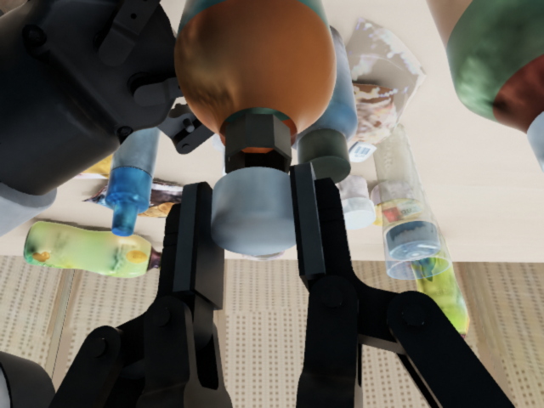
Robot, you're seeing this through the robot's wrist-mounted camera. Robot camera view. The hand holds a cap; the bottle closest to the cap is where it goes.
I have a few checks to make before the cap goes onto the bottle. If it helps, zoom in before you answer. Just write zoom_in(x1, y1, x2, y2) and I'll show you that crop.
zoom_in(210, 120, 370, 280)
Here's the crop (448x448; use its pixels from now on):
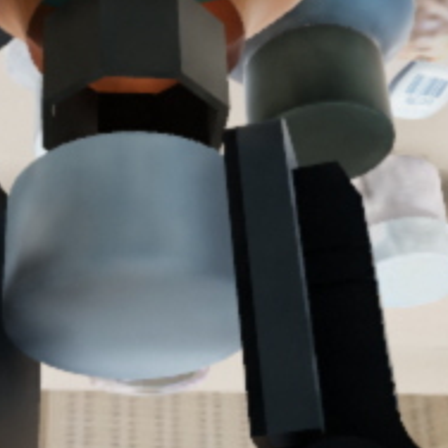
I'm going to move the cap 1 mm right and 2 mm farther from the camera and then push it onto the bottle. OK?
No. That move goes the wrong way. Move the cap 1 mm right and 2 mm closer to the camera. Then slide it straight on.
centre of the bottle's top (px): [134, 129]
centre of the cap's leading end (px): [131, 201]
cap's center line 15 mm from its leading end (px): [134, 312]
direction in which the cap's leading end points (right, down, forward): [-0.04, -0.85, 0.52]
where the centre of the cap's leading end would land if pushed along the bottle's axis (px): [130, 140]
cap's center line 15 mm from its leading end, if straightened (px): [133, 312]
